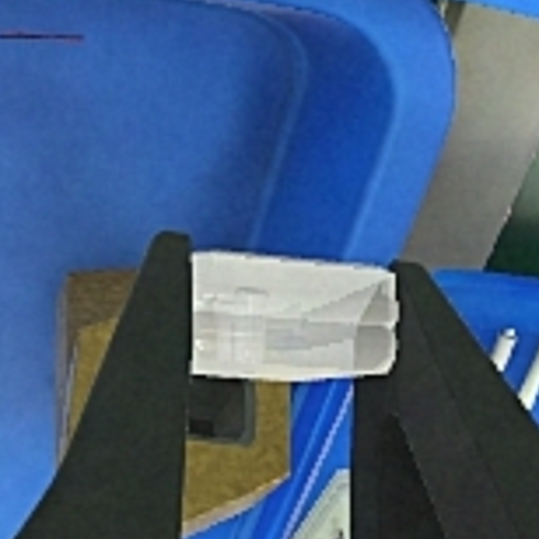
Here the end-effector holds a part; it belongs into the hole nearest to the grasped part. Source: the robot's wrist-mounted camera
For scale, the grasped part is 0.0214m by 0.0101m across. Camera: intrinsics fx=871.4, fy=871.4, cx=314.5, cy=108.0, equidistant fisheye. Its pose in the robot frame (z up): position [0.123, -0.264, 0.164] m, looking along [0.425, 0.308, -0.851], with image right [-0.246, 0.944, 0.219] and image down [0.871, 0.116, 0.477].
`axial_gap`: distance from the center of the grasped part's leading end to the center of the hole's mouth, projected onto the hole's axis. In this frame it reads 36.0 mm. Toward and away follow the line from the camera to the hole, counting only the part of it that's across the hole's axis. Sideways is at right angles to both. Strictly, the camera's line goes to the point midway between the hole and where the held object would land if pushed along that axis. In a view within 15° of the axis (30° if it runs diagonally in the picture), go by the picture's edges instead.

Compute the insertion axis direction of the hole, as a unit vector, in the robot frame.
[0.91, 0.00, -0.41]
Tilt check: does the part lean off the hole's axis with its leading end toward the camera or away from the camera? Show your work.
Leading end at (224, 342)
30 mm back along its center line: (260, 326)
If it were straight, that would be at (283, 244)
The difference has a component of 74.2 px toward the camera
At about 7.5 px/mm, that's 74.2 / 7.5 = 9.9 mm
Its rear end leans asin(9.9 / 30) = 19° that way, so its leading end points away from the camera
=> away
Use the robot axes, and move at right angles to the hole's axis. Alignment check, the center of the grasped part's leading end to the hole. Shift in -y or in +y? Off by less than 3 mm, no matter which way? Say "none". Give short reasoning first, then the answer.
Move right ≈ -0.6 mm, along [0.21, 0.86, 0.47]
Move away from the camera ≈ 2.8 mm, along [-0.35, 0.51, -0.78]
y: -0.6 × 0.86 + 2.8 × 0.51 = 0.9 mm
=> none
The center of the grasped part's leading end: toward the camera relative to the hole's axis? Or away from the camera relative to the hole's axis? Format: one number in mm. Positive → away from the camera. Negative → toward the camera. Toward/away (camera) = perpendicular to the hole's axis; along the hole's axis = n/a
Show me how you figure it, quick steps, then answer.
Leading end at (224, 342), hole at (183, 402)
Gap along the axis ≈ 36.0 mm
Pushed straight in, it lands at (179, 416)
Its miss has a component of 14.1 px toward the camera
Scale that way ≈ 5.05 px/mm
Offset = 14.1 / 5.05 = 2.8 mm
=> -2.8
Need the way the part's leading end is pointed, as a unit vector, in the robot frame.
[0.72, 0.10, -0.68]
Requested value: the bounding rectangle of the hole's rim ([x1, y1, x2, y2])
[116, 362, 246, 440]
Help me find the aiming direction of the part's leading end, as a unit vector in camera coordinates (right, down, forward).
[-0.24, 0.32, 0.92]
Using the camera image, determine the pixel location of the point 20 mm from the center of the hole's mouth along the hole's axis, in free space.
(206, 363)
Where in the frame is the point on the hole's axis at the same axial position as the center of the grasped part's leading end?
(229, 325)
